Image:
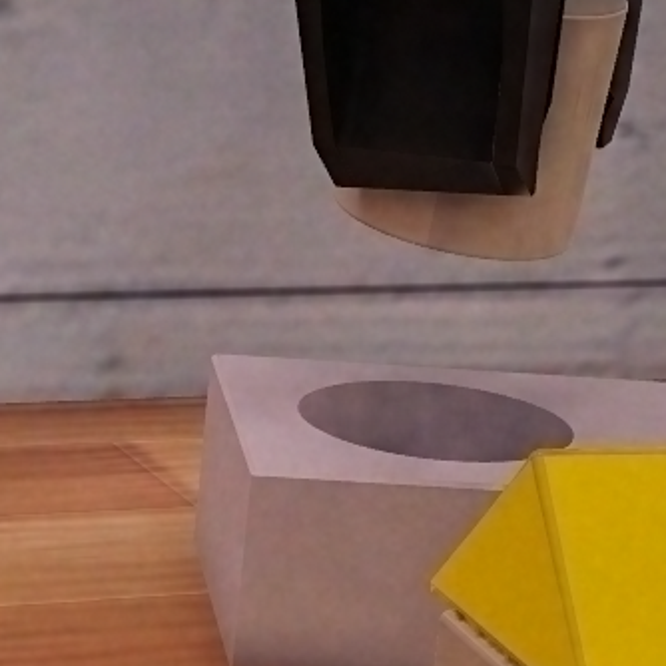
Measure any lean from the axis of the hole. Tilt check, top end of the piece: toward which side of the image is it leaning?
Right
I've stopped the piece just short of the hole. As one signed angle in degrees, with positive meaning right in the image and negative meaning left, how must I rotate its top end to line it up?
-6°
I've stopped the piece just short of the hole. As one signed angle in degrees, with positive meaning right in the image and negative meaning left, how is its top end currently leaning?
6°
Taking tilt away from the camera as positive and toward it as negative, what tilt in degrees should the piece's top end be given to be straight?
+3°
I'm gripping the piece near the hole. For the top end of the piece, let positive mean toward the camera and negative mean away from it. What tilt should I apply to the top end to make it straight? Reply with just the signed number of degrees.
-3
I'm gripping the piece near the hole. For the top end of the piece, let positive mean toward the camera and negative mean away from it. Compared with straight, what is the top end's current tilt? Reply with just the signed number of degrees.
3
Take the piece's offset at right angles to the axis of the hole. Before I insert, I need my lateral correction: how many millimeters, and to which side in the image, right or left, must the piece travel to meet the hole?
0.7 mm, right
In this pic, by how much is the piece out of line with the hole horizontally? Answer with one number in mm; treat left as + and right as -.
+0.7 mm
